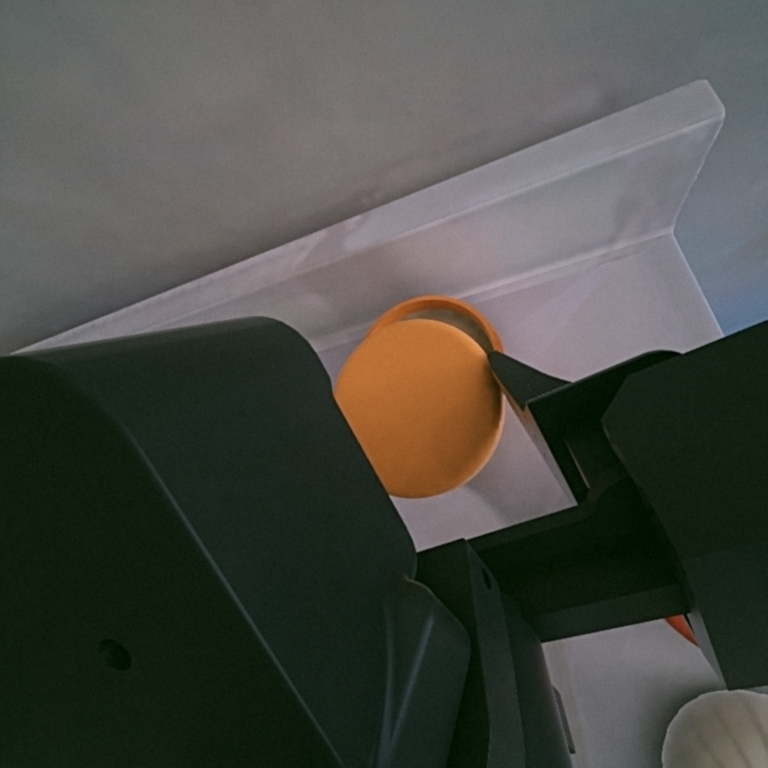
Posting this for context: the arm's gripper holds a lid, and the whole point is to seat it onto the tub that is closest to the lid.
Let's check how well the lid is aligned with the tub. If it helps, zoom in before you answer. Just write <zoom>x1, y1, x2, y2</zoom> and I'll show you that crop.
<zoom>200, 150, 630, 580</zoom>
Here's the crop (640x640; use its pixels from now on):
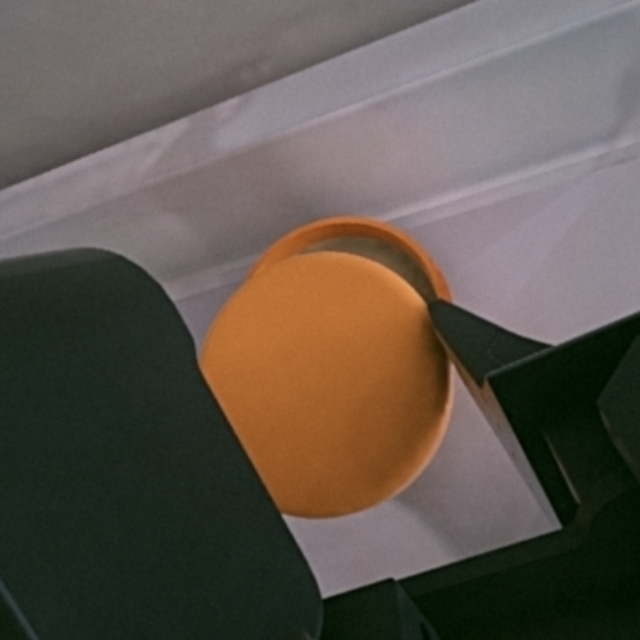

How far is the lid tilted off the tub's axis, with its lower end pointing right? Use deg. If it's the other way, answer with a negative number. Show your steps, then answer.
Lower end at (322, 384)
10 mm back along its center line: (309, 379)
If it were straight, that would be at (313, 376)
The difference has a component of 3.9 px left
At about 3.56 px/mm, that's 3.9 / 3.56 = 1.1 mm
Its tail end leans asin(1.1 / 10) = 6° that way, so its lower end points right
=> +6

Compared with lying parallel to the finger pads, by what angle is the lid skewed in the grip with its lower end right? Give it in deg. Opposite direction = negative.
0

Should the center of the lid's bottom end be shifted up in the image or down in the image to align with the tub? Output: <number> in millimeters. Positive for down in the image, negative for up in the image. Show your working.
Lower end at (322, 384), tub at (333, 315)
Gap along the axis ≈ 7.1 mm
Pushed straight on, it lands at (328, 389)
Its miss has a component of 74.0 px down in the image
Scale that way ≈ 3.16 px/mm
Offset = 74.0 / 3.16 = 23.4 mm
=> -23.4

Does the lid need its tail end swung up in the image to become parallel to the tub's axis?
yes

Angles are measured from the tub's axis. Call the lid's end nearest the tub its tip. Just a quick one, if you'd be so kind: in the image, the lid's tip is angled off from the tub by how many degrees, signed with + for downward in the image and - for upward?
-4°
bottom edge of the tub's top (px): (336, 424)
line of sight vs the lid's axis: 22°
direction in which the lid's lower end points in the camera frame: [0.43, 0.19, 0.88]
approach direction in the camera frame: [0.33, 0.27, 0.90]
